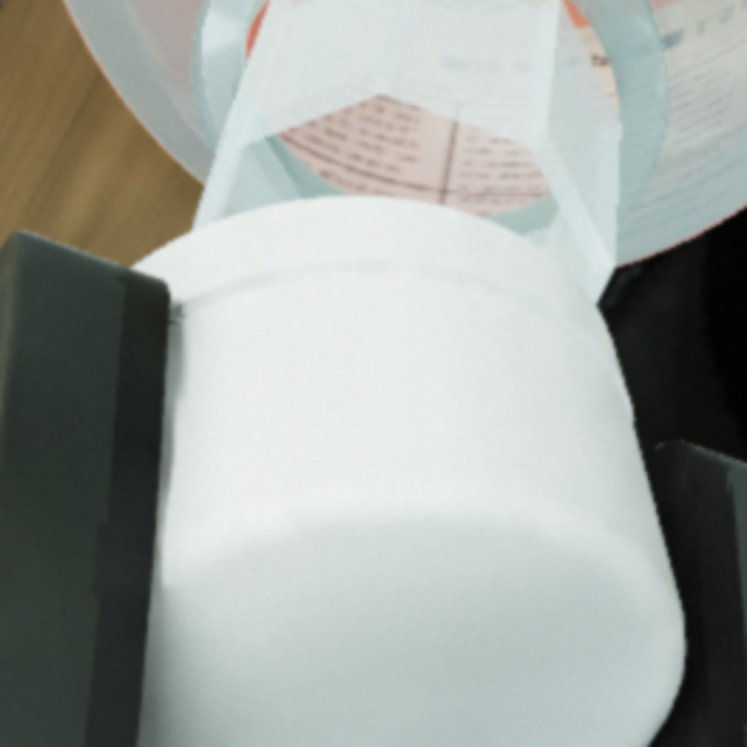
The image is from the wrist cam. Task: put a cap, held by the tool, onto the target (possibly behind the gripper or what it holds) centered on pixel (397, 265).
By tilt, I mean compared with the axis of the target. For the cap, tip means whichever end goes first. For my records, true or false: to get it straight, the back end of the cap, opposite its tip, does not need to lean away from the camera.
True
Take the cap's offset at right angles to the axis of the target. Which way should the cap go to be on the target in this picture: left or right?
right
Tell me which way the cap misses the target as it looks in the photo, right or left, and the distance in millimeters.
Left, 1 millimeter
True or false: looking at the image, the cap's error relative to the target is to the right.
False
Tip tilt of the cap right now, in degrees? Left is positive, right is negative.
+13°
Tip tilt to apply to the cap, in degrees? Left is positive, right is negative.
-13°
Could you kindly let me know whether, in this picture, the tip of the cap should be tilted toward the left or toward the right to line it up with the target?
The tip should be tilted toward the right.
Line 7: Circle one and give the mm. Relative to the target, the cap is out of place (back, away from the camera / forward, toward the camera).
Back, away from the camera, 2 mm
